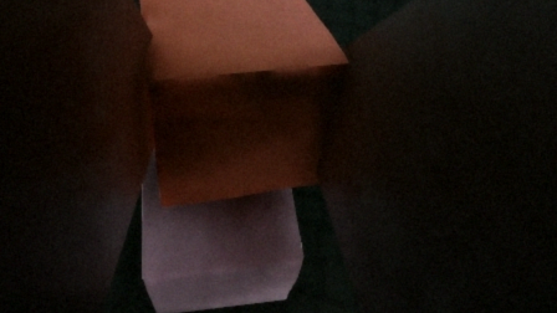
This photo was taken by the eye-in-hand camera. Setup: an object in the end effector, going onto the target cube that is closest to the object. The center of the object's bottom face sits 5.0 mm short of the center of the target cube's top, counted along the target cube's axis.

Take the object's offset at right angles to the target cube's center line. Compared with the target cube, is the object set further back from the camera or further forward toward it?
Further back
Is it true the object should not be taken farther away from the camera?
Yes
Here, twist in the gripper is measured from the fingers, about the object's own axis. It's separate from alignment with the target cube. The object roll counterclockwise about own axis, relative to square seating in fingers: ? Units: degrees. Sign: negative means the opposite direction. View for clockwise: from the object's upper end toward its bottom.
+12
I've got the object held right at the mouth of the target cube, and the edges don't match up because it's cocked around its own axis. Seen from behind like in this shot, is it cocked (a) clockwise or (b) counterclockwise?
b
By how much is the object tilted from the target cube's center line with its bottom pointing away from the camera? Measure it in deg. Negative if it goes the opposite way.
-14
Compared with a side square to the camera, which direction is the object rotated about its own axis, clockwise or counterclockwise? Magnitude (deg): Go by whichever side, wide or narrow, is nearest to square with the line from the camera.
13° counterclockwise
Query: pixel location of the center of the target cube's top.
(217, 194)
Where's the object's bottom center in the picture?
(227, 136)
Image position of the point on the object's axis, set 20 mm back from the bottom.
(230, 65)
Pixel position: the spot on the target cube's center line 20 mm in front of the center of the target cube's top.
(217, 149)
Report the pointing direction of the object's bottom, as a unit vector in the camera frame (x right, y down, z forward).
[-0.07, 0.77, 0.63]
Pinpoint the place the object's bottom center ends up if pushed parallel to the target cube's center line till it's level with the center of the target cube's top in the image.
(227, 147)
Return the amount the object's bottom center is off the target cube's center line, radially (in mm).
12.7
